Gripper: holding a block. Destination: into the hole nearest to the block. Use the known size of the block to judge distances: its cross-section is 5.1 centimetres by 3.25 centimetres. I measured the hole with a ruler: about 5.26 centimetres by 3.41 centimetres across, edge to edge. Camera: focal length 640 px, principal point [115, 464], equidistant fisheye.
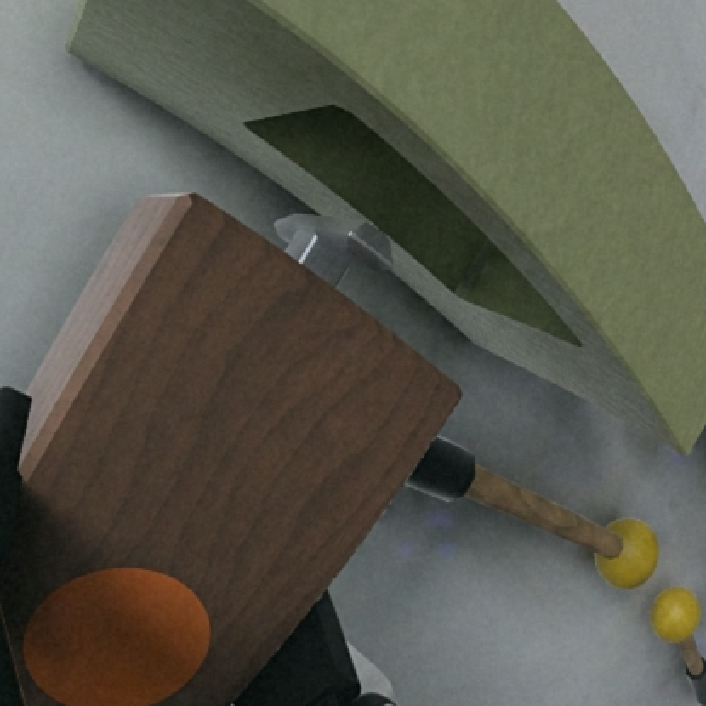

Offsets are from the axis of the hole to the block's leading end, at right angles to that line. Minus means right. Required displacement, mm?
-10.2 mm
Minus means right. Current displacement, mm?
10.2 mm
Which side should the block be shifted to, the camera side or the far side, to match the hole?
The camera side, 3.1 mm.
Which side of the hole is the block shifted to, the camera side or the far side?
The far side, 3.1 mm.
